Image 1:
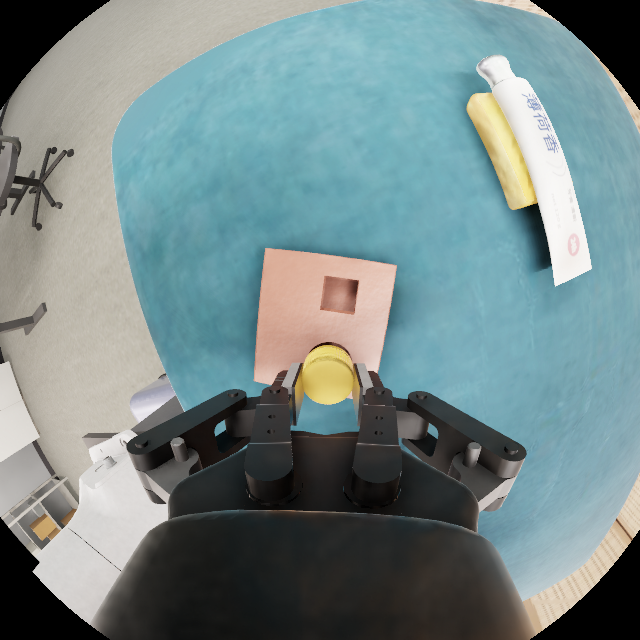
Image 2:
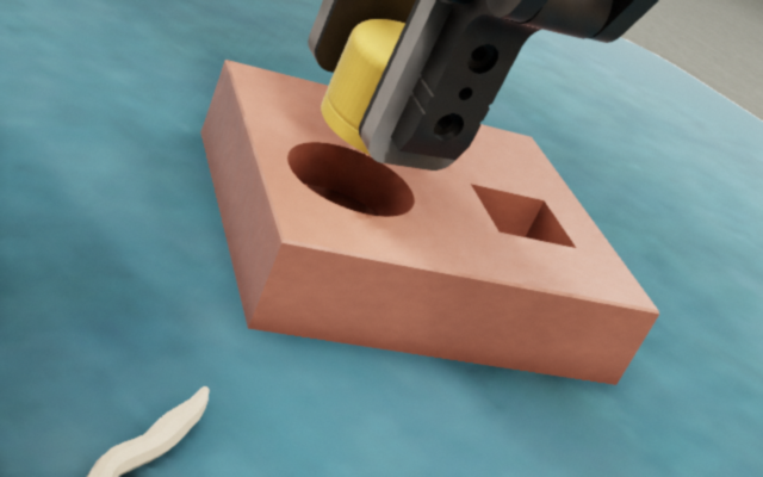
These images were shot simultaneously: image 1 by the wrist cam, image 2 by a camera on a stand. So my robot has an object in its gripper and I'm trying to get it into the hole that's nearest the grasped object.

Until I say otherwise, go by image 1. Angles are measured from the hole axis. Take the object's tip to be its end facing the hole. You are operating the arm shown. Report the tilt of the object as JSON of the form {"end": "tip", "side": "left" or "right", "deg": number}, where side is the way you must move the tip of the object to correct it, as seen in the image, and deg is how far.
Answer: {"end": "tip", "side": "right", "deg": 4}
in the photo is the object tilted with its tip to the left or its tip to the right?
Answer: left
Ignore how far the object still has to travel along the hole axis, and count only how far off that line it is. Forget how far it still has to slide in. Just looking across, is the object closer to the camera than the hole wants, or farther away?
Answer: closer
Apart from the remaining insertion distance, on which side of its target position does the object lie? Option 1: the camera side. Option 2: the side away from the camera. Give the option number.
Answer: 1
